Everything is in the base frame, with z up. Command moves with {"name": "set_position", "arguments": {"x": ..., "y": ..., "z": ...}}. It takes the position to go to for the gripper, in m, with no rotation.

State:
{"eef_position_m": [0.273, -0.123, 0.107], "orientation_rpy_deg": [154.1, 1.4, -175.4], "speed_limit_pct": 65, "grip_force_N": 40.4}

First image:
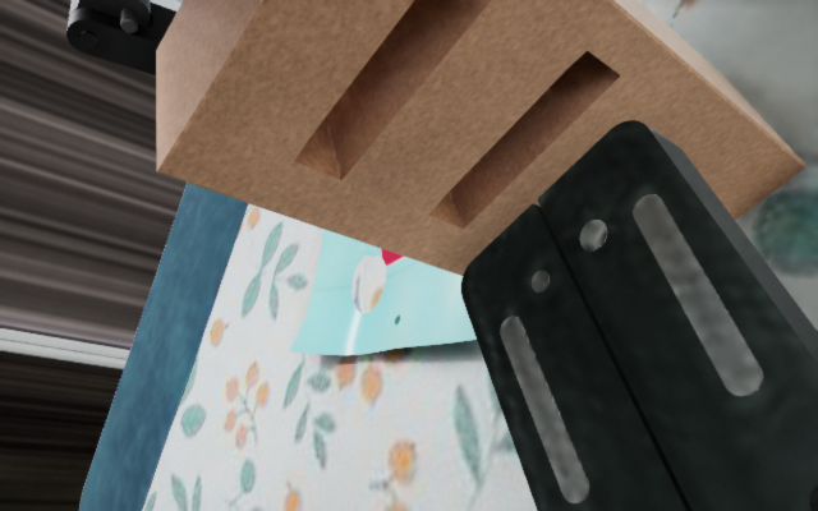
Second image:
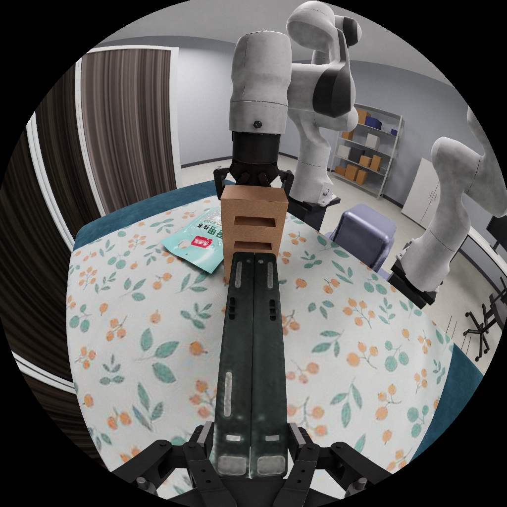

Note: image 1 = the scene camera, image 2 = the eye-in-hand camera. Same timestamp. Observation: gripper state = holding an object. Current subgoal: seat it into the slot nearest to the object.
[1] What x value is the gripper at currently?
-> 0.273 m
